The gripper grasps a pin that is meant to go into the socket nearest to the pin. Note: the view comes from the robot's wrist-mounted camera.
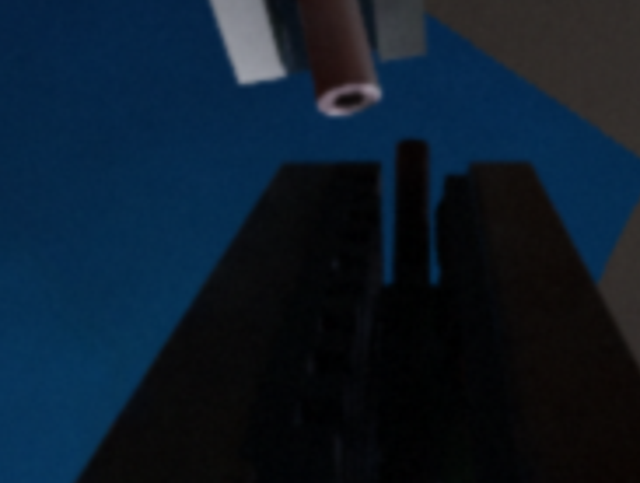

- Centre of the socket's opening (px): [349, 99]
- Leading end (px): [412, 143]
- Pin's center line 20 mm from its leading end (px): [410, 349]
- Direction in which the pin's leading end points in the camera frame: [0.00, -0.93, 0.37]
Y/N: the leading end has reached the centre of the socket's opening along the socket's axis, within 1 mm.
No
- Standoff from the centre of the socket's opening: 6.0 mm
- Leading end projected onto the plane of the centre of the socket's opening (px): [402, 88]
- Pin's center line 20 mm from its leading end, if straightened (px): [453, 347]
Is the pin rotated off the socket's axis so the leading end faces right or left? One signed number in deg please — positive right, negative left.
11
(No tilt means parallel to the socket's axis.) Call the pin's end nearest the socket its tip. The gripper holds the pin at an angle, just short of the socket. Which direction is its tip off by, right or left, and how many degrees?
Right, 11 degrees
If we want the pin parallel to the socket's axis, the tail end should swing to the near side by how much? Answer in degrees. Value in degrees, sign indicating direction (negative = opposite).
-2
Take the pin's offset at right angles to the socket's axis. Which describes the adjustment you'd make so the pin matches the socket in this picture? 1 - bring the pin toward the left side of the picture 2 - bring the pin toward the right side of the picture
1
